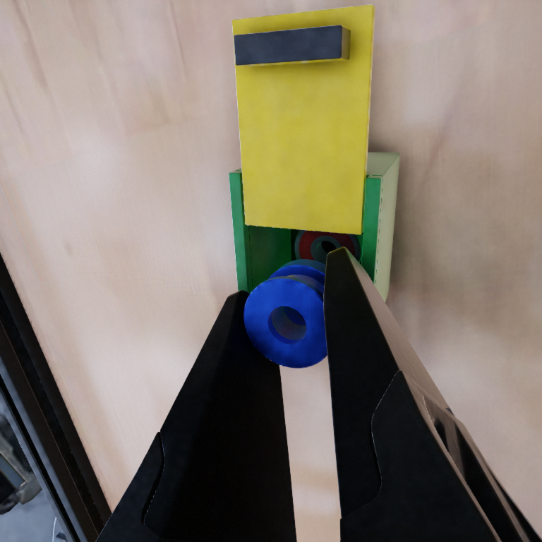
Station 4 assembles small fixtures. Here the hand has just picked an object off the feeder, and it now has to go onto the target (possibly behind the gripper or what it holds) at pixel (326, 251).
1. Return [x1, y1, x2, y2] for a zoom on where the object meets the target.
[200, 160, 430, 390]
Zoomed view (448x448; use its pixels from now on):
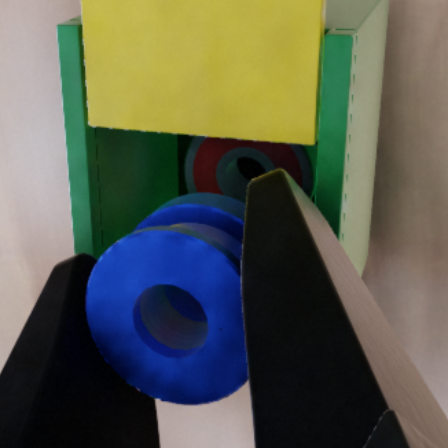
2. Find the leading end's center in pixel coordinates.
[212, 272]
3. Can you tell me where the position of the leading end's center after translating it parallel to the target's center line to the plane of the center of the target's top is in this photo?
[259, 201]
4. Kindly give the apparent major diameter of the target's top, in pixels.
135 px
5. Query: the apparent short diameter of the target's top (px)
121 px
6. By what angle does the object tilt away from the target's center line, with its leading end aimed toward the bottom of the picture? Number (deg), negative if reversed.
5
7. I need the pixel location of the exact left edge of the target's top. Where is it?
[182, 168]
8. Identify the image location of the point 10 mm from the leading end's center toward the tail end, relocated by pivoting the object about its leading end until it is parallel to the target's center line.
[185, 313]
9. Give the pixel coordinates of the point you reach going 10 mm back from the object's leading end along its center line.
[183, 306]
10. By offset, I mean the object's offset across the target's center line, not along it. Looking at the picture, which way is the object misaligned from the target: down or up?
Down
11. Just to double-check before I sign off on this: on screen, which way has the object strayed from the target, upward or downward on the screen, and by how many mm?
Downward, 3.4 mm
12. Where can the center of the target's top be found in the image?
[246, 177]
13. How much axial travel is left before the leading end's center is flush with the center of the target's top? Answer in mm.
22.8 mm
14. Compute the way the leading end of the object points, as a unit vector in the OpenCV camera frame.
[0.39, -0.31, 0.87]
